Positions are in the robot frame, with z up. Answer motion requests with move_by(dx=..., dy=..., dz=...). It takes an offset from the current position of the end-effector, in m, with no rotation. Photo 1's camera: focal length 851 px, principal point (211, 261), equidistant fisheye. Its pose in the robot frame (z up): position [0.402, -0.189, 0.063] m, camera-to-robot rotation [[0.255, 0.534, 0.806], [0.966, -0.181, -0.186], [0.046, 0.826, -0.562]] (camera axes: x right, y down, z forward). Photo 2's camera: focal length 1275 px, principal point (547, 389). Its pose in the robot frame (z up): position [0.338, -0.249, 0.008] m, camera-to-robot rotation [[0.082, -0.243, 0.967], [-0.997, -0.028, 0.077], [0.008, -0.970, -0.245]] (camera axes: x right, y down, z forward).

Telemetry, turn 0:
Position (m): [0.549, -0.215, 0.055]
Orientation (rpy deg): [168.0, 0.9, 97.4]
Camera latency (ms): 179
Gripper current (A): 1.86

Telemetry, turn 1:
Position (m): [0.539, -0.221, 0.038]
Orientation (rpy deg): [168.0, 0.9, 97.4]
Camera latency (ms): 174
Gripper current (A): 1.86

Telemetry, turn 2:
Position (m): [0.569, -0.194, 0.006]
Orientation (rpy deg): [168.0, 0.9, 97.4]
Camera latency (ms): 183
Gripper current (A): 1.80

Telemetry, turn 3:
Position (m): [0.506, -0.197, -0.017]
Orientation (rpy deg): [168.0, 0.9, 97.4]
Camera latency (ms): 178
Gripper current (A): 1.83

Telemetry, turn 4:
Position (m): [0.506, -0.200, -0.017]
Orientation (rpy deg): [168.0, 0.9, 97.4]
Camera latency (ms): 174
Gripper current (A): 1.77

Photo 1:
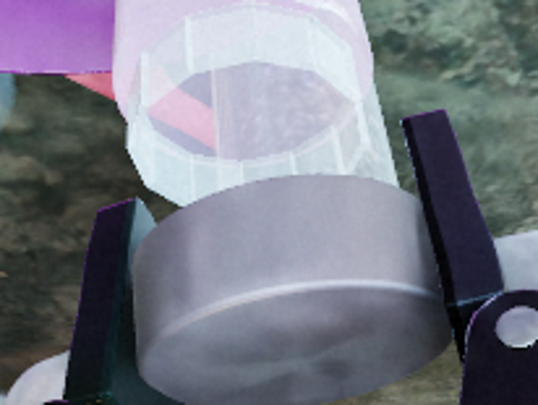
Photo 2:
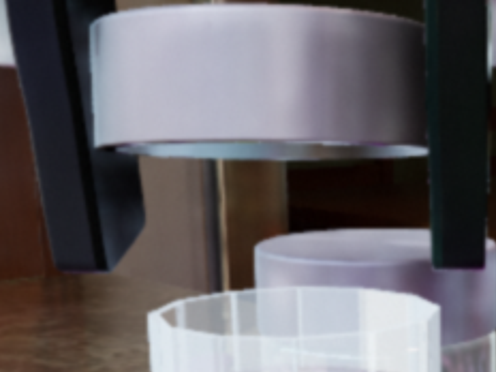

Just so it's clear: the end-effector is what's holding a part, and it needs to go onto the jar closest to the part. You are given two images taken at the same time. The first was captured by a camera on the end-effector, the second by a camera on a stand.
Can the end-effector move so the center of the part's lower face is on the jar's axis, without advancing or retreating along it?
move_by(dx=-0.003, dy=-0.003, dz=0.000)

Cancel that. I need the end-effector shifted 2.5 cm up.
move_by(dx=0.000, dy=0.000, dz=0.025)
